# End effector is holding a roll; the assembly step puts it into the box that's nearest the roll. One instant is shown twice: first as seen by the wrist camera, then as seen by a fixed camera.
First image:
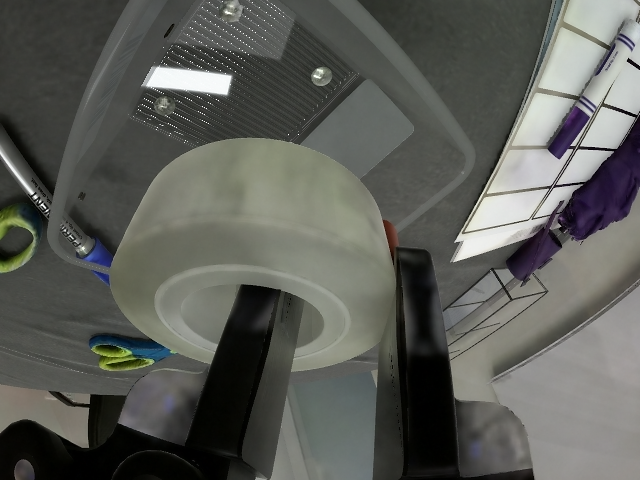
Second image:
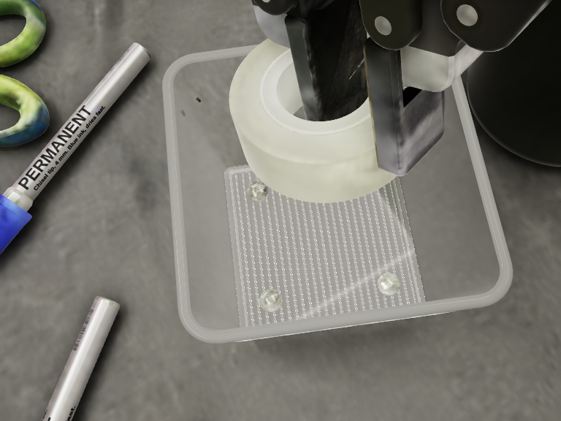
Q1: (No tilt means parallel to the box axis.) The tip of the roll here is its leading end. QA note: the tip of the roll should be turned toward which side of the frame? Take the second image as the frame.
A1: Left

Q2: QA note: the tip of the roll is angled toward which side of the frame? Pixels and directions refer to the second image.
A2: Right

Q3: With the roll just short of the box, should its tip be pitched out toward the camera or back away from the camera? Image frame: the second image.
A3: Back away from the camera

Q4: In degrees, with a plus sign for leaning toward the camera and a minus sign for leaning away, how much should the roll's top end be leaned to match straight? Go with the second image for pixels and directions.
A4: +12°

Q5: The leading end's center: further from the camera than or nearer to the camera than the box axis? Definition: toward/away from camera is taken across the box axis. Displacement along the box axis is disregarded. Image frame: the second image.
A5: further

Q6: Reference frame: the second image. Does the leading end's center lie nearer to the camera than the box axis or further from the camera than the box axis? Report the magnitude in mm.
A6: 4 mm further

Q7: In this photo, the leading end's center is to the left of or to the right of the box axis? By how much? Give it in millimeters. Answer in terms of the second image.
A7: 2 mm right

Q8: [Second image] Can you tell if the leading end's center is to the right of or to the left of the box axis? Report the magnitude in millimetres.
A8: 2 mm right
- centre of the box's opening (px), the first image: (261,202)
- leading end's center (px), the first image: (265,245)
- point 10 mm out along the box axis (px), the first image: (267,231)
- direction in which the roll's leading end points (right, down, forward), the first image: [-0.03, -0.73, 0.68]
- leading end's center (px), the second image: (333,130)
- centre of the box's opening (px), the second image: (325,167)
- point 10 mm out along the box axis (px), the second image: (325,154)
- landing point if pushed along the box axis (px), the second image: (331,155)
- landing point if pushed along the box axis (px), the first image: (255,190)

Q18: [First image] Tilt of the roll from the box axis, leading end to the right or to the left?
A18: right
